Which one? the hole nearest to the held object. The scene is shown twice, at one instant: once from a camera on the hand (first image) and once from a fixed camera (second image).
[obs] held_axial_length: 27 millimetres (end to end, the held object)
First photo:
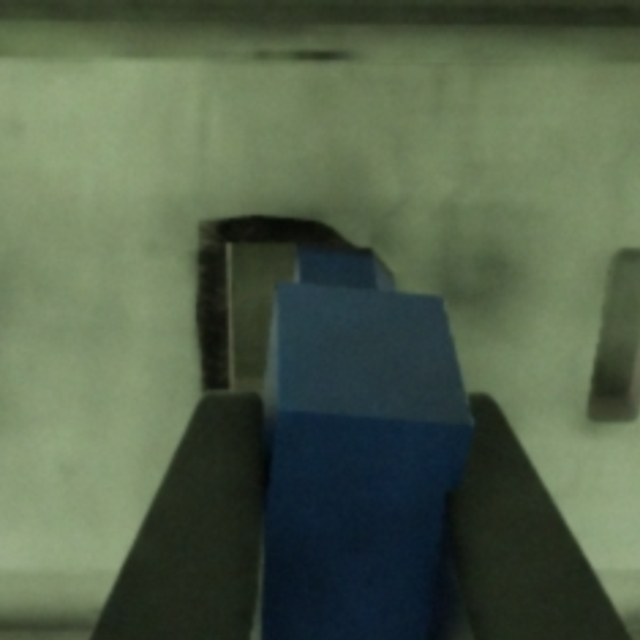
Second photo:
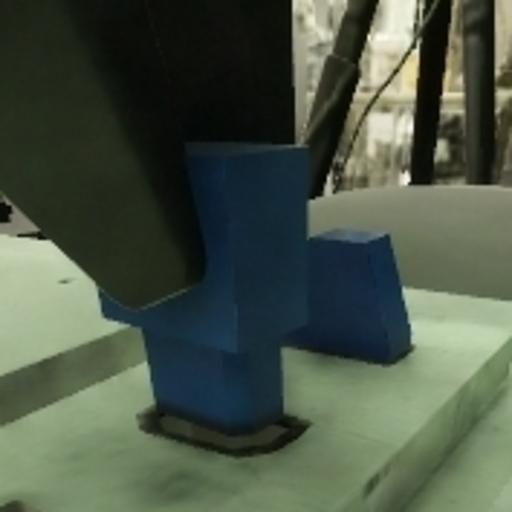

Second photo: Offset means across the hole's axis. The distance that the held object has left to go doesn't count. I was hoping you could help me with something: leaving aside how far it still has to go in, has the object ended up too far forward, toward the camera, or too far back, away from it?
forward
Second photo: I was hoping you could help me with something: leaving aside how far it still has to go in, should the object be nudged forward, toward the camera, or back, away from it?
back
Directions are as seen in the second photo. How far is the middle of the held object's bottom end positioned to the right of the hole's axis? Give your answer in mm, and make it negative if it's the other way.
-0.4
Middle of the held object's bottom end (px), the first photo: [334, 337]
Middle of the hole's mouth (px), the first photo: [286, 341]
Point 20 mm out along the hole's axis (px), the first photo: [287, 486]
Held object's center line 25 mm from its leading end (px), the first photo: [351, 536]
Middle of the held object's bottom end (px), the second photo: [213, 412]
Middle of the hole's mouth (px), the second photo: [217, 424]
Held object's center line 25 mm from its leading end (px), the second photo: [186, 168]
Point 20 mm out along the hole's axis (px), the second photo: [200, 258]
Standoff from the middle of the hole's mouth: 3.8 mm
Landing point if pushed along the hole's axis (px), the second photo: [216, 439]
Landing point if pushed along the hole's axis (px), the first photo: [332, 314]
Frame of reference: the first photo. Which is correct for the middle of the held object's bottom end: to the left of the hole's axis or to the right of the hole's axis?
Right
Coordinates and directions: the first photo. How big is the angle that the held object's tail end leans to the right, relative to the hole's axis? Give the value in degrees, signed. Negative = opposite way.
+1
